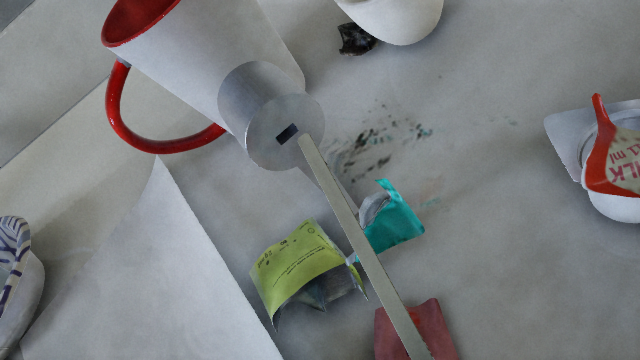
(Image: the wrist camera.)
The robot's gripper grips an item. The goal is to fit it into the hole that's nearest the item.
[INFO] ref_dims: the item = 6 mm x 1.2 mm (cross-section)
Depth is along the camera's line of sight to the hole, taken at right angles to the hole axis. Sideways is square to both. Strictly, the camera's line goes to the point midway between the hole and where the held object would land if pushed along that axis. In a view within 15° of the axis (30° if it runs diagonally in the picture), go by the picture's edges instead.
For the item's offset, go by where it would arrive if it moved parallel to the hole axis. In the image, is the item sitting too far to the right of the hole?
Yes
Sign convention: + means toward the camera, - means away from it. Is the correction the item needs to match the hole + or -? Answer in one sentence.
The correction is +.
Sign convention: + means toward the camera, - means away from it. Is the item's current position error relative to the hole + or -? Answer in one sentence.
The error is -.
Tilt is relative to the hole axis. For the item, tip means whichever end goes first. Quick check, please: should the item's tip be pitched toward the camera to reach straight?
No
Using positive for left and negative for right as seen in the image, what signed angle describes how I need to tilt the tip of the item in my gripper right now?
11.4°
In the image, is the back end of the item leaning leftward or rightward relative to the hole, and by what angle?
Leftward, 11.4°
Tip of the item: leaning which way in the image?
Right
